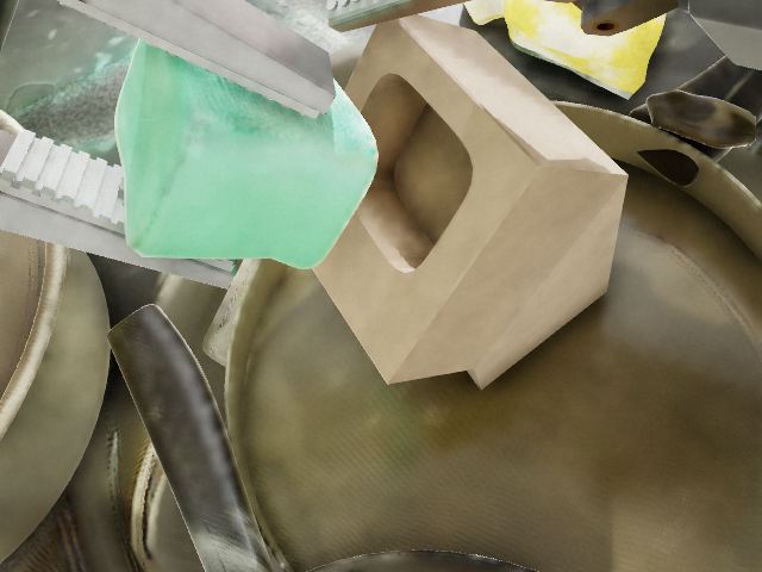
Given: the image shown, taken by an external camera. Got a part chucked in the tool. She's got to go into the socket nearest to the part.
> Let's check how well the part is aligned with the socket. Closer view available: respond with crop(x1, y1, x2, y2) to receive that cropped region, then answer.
crop(60, 0, 530, 470)
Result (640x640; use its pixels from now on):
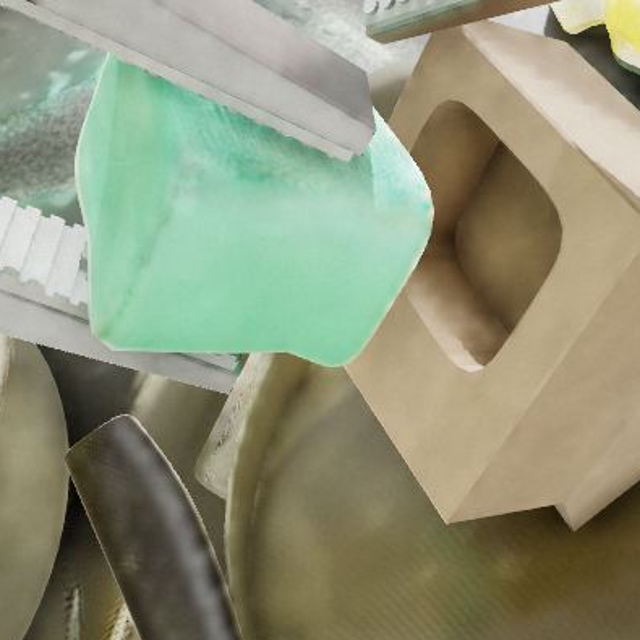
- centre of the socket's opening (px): [460, 235]
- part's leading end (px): [338, 220]
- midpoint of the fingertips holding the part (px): [286, 233]
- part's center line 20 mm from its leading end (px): [242, 202]
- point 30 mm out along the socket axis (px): [339, 225]
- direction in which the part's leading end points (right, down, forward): [0.75, 0.04, 0.66]
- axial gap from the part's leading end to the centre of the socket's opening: 29.4 mm
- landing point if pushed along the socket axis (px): [455, 230]
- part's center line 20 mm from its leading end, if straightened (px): [243, 212]
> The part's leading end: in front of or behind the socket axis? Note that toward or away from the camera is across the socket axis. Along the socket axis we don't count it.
behind
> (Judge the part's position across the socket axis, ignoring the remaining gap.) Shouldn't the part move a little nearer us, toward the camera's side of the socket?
Yes
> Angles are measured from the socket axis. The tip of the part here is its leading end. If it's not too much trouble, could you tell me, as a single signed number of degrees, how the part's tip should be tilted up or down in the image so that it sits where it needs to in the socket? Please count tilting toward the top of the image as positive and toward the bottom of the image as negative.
+5°
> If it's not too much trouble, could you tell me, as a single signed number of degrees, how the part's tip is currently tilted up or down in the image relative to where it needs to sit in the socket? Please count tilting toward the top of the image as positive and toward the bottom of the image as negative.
-5°
